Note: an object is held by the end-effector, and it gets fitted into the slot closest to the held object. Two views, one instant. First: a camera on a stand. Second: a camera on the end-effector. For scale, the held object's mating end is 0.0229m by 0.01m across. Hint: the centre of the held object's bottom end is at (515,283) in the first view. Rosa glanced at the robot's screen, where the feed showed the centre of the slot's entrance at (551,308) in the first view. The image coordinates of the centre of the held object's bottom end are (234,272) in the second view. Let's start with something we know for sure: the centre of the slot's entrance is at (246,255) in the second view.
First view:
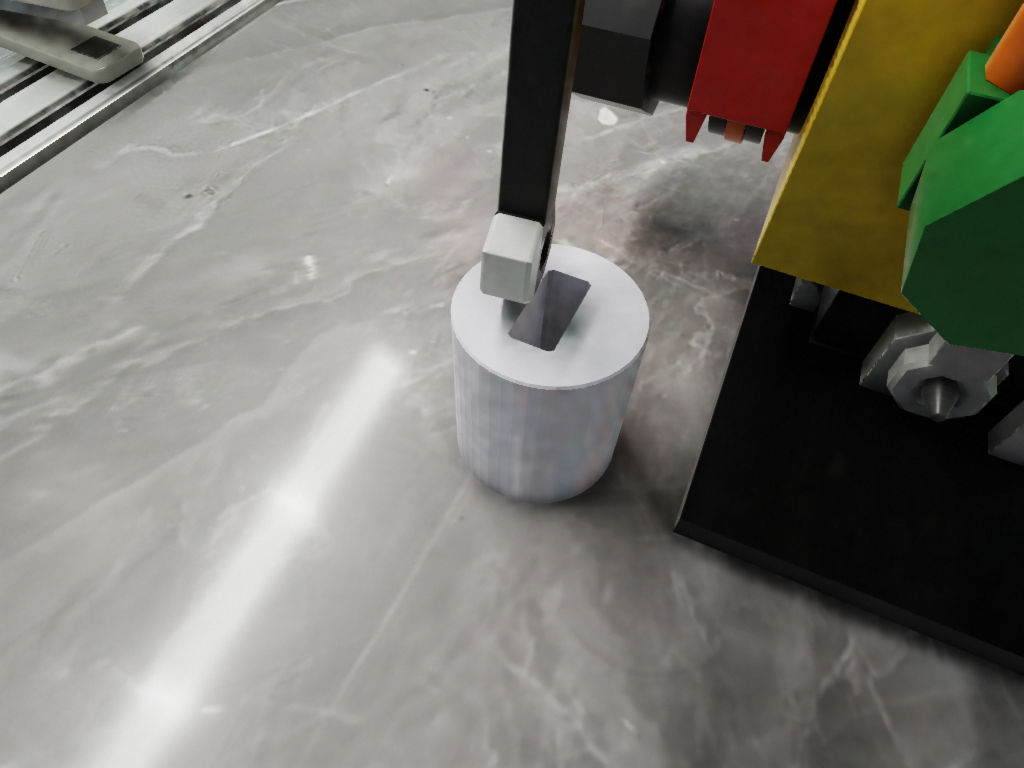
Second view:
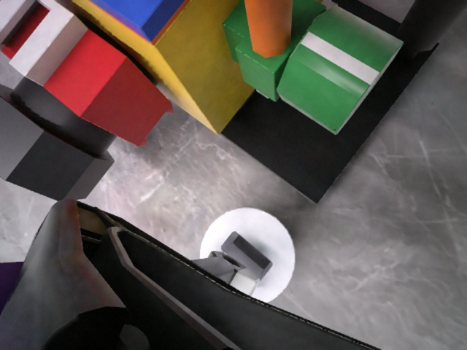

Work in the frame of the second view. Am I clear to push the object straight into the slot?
Not yet. Tilt the object's back end 5 degrees right and 4 degrees toward the bottom of the picture, pivoting on its leading end. Roll it 9 degrees clockwise, as seen from its back end. Move the object 5 mm right and 7 mm toward the top of the picture. Then slide it straight in.

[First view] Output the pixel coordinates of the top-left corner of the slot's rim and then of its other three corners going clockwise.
(549,268), (592,283), (552,353), (506,335)

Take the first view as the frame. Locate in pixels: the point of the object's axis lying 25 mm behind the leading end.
(527,179)

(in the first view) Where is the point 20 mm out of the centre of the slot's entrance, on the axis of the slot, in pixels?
(559,237)

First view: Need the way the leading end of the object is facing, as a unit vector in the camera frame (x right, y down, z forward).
[-0.08, 0.68, 0.73]

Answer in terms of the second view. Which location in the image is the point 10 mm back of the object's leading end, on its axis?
(228,274)

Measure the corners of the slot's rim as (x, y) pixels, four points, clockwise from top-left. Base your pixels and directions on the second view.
(234,229), (274,263), (259,282), (219,247)

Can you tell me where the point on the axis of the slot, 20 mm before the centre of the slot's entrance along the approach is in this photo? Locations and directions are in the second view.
(240,261)

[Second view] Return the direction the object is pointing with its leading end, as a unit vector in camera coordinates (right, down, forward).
[0.24, 0.22, 0.95]

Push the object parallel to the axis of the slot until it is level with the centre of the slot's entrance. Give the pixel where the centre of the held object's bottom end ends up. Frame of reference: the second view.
(235,271)

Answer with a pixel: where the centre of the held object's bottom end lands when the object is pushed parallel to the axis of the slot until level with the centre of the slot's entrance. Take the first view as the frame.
(515,297)

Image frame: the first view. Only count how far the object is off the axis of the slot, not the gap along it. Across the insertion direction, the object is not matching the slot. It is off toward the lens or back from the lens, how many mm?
Back from the lens, 2 mm.

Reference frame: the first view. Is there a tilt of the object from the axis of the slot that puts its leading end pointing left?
Yes
